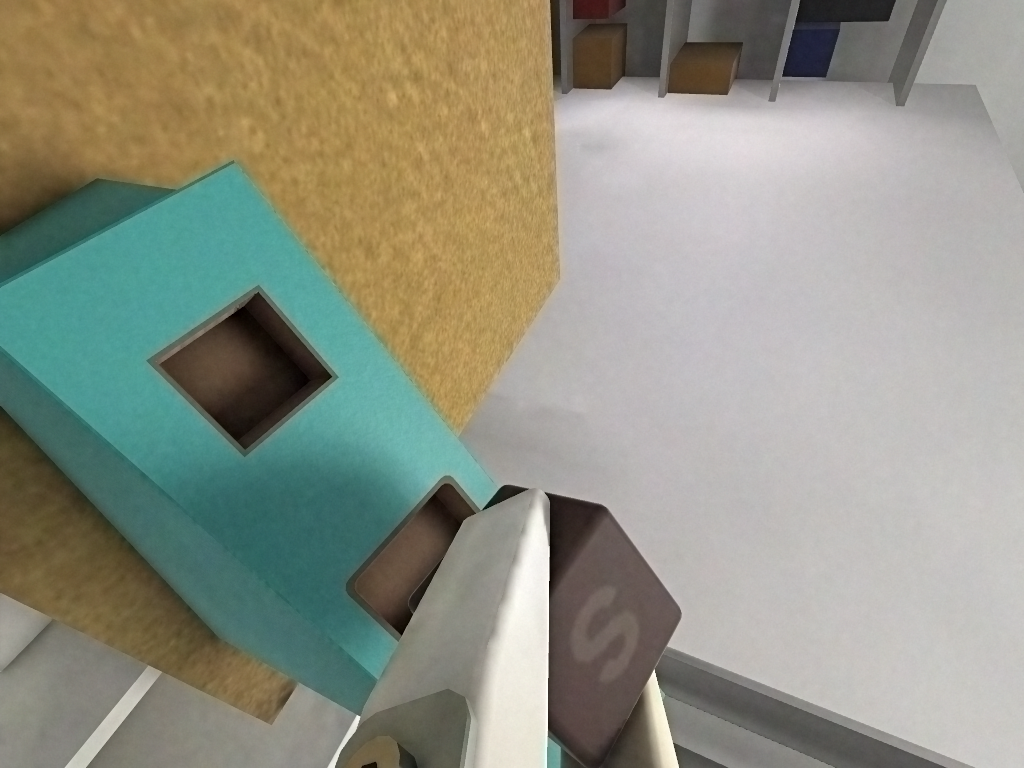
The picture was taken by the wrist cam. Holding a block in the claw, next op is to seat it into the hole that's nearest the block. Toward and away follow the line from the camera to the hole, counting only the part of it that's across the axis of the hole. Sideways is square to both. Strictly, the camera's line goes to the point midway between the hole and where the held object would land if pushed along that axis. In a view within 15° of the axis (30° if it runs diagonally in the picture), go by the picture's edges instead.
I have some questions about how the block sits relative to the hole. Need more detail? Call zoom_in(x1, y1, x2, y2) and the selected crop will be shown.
zoom_in(290, 338, 720, 768)
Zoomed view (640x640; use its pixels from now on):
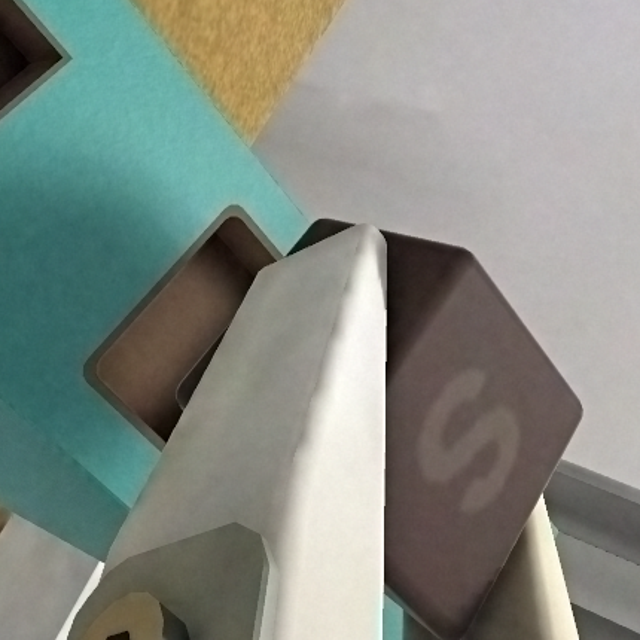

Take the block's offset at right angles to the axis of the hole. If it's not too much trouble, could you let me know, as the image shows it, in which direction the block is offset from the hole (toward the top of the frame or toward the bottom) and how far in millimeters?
Toward the top of the frame, 3 mm

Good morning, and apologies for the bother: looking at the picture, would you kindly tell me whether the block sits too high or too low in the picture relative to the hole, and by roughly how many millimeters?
Too high, by 3 mm

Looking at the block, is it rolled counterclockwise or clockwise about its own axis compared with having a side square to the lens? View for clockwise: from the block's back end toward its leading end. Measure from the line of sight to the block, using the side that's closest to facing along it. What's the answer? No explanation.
clockwise

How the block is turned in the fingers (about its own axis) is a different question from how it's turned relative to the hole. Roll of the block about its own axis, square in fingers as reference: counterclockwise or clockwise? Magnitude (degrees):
counterclockwise, 1 degree

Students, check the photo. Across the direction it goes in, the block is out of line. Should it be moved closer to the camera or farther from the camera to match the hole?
Farther

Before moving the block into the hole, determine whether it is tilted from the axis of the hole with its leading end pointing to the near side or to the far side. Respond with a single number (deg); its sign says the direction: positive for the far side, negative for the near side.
0

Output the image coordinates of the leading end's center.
[310, 366]

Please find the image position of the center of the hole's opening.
[226, 350]

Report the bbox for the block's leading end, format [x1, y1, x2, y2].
[165, 211, 425, 526]

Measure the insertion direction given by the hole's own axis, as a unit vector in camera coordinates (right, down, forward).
[-0.58, 0.04, 0.82]

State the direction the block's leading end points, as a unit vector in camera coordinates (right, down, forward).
[-0.57, 0.04, 0.82]

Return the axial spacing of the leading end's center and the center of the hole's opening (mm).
27 mm

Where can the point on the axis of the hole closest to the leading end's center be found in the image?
[313, 396]

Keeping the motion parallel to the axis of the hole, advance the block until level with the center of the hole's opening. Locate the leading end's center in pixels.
[224, 325]
